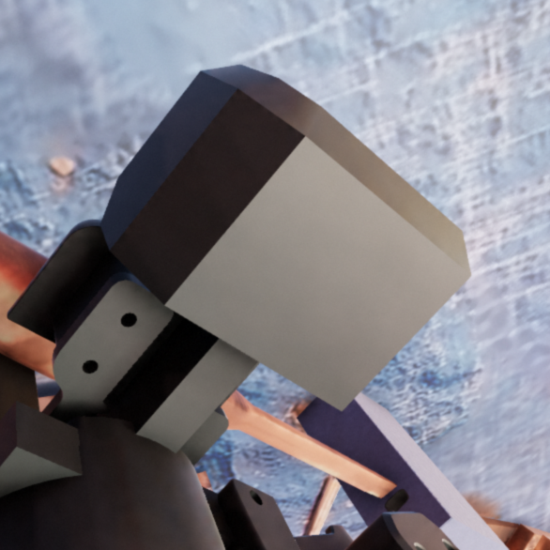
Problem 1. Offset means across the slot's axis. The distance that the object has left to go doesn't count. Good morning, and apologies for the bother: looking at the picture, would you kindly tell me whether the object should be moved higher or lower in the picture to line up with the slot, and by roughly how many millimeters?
Lower, by 2.2 mm
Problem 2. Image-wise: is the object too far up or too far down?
Too far up
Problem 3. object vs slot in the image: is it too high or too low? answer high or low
high
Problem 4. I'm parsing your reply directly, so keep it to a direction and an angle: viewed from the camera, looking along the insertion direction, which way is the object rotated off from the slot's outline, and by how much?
clockwise 5°
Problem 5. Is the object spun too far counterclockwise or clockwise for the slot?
Clockwise
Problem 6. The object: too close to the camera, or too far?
Too far
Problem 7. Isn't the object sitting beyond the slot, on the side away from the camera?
Yes
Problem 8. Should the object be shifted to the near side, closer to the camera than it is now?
Yes
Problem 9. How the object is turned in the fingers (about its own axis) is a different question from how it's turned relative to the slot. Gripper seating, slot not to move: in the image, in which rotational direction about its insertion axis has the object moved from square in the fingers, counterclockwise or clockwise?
Clockwise
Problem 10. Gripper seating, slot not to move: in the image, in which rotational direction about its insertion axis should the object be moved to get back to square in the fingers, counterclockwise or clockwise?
Counterclockwise
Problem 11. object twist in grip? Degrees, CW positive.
+6°
